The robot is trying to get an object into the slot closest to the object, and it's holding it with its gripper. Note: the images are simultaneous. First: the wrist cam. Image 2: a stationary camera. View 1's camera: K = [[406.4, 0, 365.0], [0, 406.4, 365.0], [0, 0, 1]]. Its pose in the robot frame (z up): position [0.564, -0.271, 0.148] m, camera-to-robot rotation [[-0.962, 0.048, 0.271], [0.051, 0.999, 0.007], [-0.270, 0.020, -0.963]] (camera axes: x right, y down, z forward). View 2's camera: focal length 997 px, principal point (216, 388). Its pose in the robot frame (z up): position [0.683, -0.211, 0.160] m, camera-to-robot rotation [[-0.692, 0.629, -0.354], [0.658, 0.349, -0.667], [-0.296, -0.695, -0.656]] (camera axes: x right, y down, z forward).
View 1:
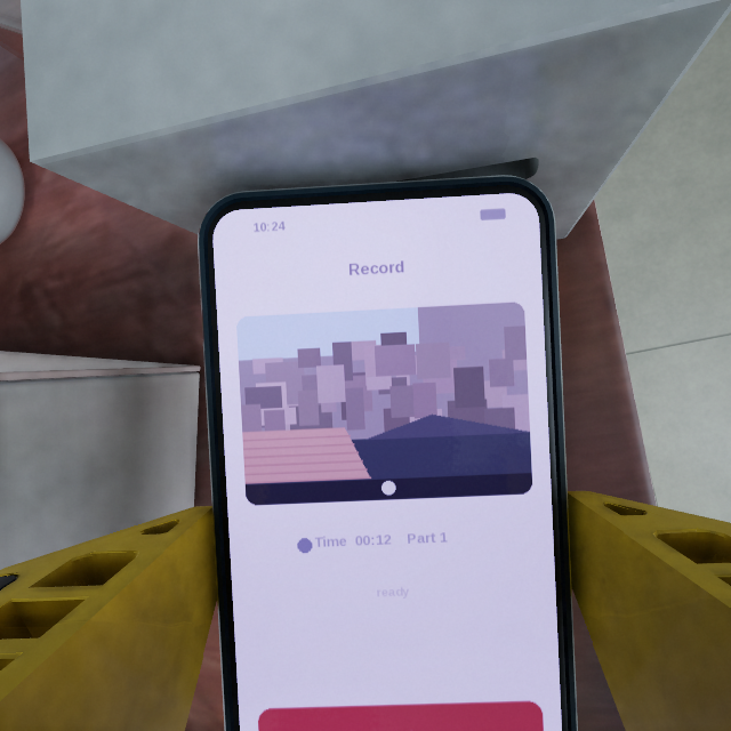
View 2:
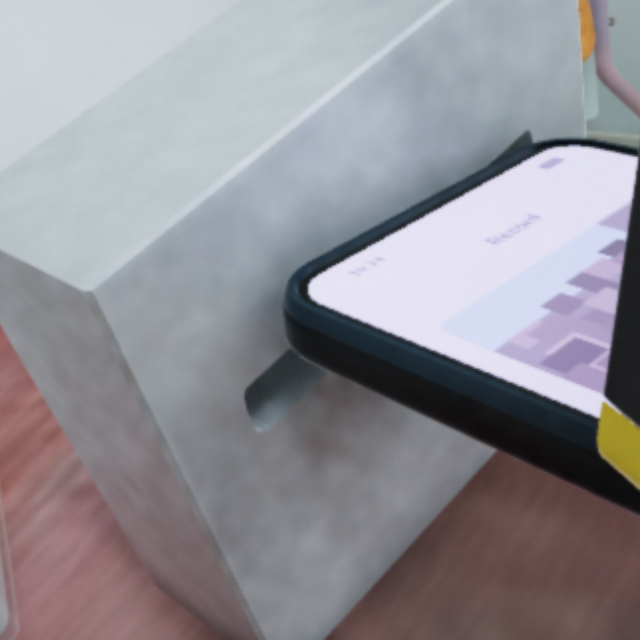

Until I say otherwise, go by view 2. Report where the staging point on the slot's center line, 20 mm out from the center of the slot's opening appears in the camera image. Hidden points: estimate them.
(502, 307)

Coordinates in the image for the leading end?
(418, 223)

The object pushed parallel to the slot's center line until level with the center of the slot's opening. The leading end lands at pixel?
(409, 221)

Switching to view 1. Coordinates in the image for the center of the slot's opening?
(365, 196)

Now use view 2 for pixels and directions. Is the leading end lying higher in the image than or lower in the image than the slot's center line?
Higher

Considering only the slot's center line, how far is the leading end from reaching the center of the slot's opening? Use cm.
0.2 cm

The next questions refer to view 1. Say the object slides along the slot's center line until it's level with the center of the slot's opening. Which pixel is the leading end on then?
(372, 179)

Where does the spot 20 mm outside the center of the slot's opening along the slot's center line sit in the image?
(369, 279)

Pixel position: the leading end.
(372, 187)

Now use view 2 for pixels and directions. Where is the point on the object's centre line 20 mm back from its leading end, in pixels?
(522, 255)

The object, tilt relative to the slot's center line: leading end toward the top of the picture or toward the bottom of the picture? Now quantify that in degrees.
0°

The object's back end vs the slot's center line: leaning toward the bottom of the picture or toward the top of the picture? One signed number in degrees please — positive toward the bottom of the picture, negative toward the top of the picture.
0

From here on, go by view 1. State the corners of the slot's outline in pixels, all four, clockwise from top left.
(213, 212), (541, 156), (534, 178), (237, 225)

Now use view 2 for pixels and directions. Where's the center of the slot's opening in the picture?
(403, 273)

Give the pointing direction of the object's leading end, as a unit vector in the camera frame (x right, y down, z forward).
[-0.66, -0.36, 0.67]

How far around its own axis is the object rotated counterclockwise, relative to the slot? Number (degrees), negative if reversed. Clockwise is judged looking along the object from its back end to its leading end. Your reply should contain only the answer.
-14

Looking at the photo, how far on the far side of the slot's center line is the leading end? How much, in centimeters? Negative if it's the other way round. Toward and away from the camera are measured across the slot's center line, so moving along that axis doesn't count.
-0.3

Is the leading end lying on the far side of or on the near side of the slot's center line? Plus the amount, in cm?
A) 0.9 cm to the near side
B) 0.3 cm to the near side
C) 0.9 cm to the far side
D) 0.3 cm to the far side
B

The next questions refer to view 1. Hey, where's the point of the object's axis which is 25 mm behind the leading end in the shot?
(378, 302)

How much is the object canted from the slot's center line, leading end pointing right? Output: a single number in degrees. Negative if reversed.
0
